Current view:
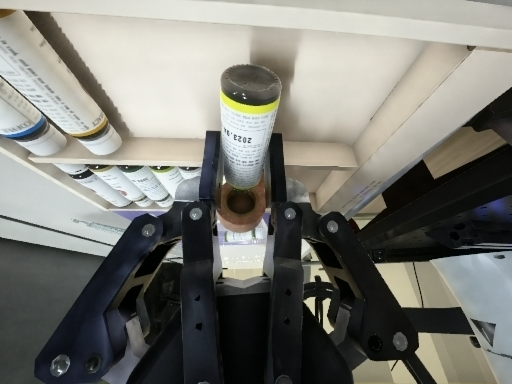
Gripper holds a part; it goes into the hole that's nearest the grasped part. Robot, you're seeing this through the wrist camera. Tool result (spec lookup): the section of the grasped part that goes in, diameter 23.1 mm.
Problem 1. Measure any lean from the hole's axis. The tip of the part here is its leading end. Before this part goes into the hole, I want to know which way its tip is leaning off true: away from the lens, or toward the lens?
Toward the lens

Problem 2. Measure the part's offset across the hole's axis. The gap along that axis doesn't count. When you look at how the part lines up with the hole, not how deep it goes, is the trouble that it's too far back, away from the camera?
No

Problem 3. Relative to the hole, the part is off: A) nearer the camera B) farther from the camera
A

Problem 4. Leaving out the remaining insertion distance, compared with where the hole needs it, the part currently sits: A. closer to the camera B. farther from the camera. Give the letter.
A
